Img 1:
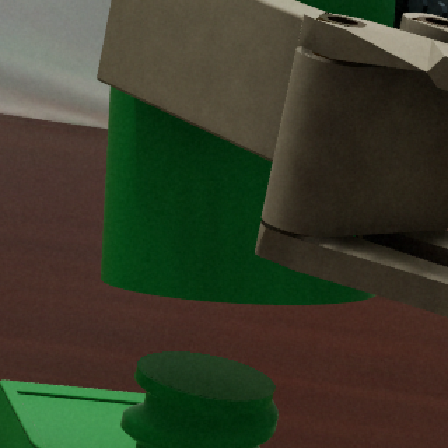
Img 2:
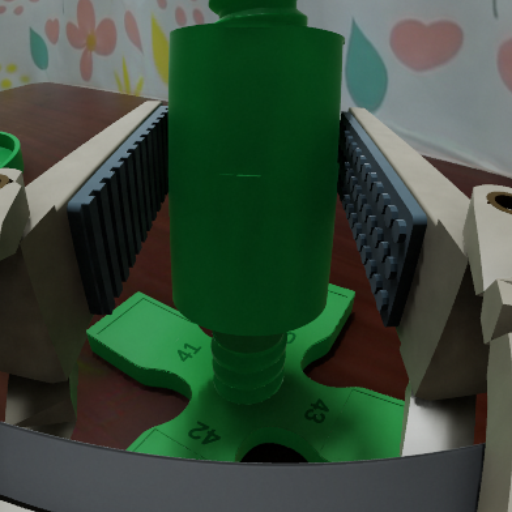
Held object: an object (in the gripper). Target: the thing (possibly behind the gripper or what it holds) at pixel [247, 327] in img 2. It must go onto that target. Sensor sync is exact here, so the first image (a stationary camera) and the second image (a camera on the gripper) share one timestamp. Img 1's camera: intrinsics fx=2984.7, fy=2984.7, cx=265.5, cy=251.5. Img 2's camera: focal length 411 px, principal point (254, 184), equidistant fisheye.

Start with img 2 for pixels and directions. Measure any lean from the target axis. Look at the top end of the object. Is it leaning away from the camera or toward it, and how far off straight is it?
Away from the camera, 11.5 degrees
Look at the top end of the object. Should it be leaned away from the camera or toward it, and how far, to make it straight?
Toward the camera, 11.5 degrees
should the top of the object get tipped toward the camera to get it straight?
yes
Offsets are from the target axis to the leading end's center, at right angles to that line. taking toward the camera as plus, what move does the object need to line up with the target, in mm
-2.5 mm
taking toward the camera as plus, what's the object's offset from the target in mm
+2.5 mm
